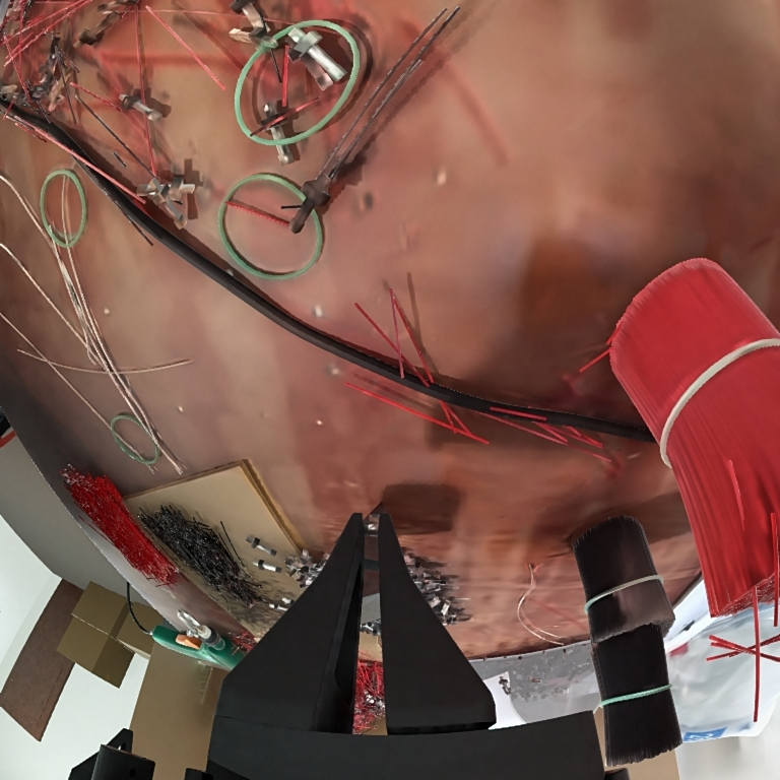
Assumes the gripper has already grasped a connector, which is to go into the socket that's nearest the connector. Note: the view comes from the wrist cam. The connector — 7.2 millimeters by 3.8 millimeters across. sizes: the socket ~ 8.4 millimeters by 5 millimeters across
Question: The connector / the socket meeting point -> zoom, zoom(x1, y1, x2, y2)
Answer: zoom(290, 440, 440, 590)
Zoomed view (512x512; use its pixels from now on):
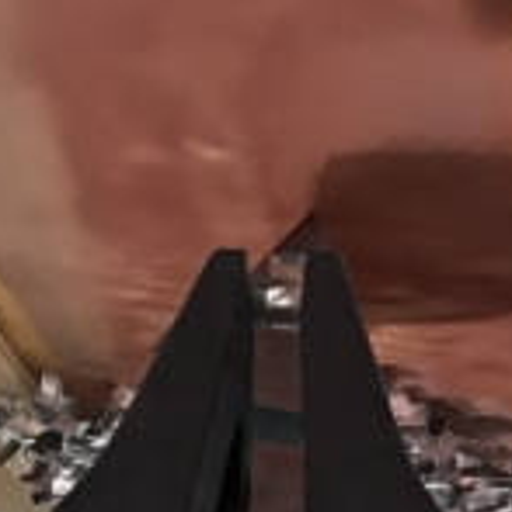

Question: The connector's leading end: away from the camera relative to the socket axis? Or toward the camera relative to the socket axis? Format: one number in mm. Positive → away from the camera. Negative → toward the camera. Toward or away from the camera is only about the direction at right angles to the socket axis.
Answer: -0.2

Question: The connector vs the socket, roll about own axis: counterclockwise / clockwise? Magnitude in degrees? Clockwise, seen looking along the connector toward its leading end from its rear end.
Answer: Counterclockwise, 10 deg

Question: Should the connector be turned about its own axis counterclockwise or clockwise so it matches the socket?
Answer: Clockwise

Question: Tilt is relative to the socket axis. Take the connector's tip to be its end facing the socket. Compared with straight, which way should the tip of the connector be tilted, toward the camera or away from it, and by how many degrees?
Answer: Toward the camera, 18°

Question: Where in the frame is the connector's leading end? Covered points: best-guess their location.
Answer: (278, 322)

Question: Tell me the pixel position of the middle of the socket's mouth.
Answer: (267, 424)

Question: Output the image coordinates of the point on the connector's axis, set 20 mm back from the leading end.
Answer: (288, 265)

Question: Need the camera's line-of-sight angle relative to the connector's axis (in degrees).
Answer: 16 deg

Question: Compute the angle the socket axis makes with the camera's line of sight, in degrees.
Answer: 30 deg

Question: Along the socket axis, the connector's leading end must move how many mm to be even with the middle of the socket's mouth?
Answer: 23.0 mm

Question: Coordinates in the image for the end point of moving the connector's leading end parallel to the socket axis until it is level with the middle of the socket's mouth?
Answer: (266, 425)
